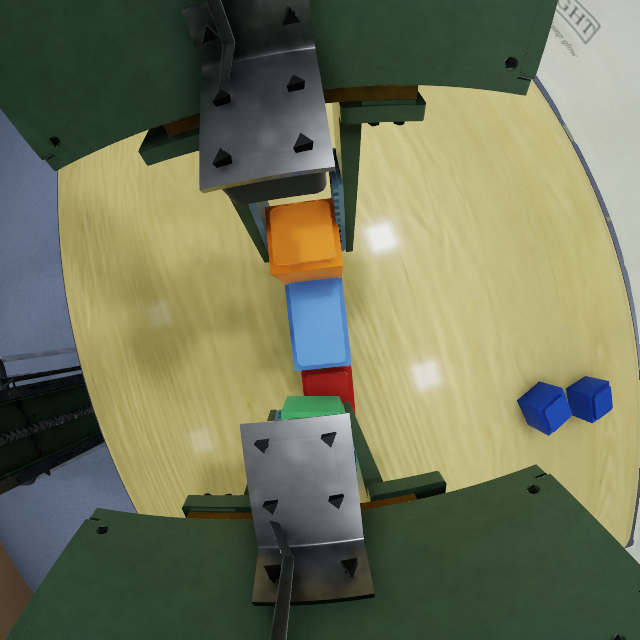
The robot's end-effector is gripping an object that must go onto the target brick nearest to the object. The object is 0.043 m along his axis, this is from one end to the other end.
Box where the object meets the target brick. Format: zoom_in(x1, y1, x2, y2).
zoom_in(260, 360, 390, 490)
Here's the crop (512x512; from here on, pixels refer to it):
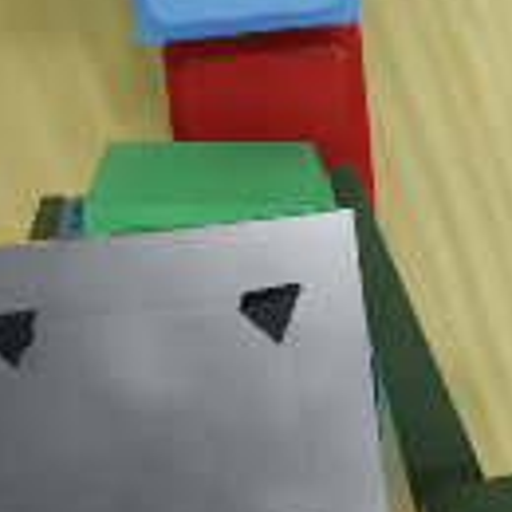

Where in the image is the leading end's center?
[208, 239]

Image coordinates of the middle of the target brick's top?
[269, 138]

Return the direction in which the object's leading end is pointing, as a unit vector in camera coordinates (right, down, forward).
[-0.02, 0.02, 1.00]

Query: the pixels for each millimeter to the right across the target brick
6.3

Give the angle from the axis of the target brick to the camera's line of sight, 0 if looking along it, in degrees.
13°

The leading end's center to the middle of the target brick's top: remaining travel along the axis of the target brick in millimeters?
Hard to tell when looking along the axis: probably 0 to 18 mm. A side view would settle it.

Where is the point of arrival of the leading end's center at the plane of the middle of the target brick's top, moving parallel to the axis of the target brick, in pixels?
[210, 232]

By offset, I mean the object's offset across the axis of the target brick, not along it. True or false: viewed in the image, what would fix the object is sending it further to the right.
True

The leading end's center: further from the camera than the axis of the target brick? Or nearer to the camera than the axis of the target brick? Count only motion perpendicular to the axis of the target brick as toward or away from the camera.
further

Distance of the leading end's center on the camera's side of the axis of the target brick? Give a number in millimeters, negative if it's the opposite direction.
-17.1

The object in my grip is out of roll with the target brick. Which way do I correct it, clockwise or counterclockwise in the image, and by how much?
Counterclockwise, by 6°.

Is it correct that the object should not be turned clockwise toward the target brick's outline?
Yes
